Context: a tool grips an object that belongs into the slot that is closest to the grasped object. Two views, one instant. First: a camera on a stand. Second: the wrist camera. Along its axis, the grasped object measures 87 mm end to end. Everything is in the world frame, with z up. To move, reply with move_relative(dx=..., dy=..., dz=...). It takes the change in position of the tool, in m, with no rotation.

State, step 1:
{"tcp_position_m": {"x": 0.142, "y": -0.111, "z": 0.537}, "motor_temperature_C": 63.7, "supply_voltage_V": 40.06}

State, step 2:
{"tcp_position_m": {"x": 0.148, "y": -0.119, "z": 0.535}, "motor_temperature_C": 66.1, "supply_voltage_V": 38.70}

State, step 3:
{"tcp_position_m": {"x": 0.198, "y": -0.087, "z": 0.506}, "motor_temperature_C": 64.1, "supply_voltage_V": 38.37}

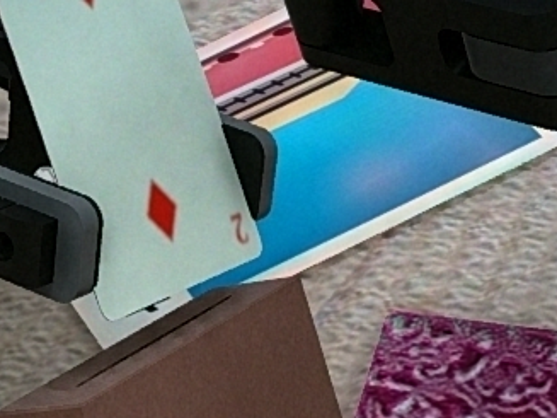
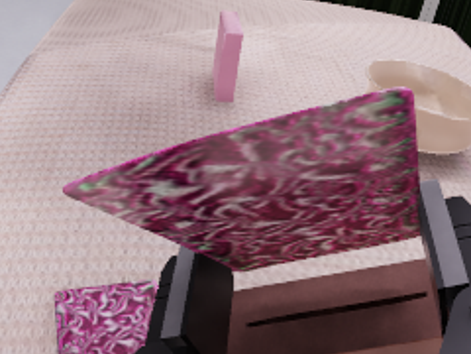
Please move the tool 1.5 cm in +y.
move_relative(dx=0.000, dy=0.015, dz=0.000)
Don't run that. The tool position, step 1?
{"x": 0.142, "y": -0.111, "z": 0.537}
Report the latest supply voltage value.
38.37 V
